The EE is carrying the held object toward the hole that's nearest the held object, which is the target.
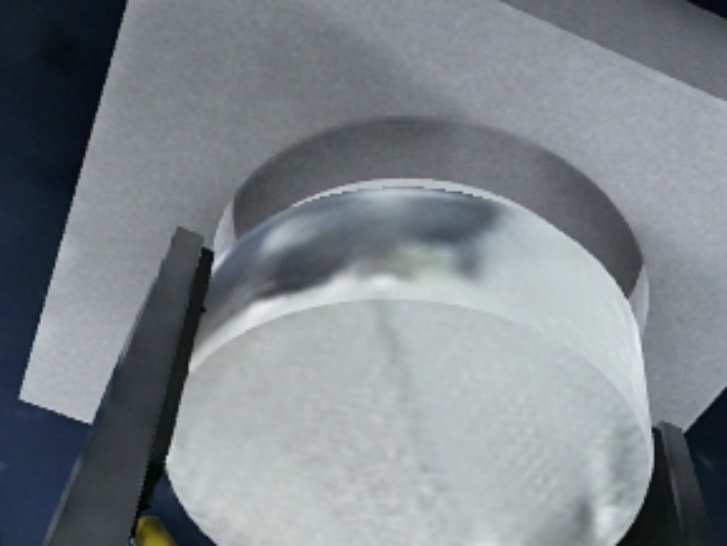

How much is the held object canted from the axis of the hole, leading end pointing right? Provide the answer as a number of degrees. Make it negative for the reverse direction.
-3
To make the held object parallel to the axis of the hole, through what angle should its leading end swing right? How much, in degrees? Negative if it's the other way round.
3
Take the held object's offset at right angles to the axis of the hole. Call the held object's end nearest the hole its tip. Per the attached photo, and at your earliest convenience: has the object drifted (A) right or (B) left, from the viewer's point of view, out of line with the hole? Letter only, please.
B
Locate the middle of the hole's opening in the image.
(426, 301)
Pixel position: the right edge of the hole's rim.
(642, 336)
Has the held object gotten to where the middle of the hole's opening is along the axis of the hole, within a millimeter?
No
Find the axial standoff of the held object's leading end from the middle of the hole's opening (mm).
8.1
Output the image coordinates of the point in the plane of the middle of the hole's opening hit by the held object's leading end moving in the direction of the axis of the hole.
(418, 300)
